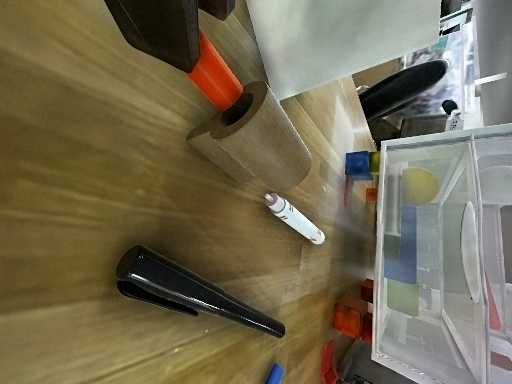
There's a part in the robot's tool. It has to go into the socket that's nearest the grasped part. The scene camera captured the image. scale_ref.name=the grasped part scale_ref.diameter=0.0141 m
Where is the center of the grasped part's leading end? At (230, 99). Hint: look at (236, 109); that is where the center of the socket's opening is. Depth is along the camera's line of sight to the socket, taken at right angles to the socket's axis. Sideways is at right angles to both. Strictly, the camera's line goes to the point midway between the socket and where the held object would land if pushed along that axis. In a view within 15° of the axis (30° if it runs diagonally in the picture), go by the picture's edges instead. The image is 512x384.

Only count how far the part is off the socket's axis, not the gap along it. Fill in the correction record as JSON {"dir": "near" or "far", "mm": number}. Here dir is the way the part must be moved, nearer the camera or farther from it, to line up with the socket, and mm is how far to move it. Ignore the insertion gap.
{"dir": "near", "mm": 11}
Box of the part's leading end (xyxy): [219, 86, 243, 111]
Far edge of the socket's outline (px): (230, 102)
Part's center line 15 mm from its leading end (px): (204, 67)
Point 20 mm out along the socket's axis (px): (196, 61)
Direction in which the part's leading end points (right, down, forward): [0.57, 0.46, 0.68]
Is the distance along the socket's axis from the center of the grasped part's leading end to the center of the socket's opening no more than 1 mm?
Yes
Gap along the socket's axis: 0 mm
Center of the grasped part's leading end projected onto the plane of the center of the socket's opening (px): (230, 99)
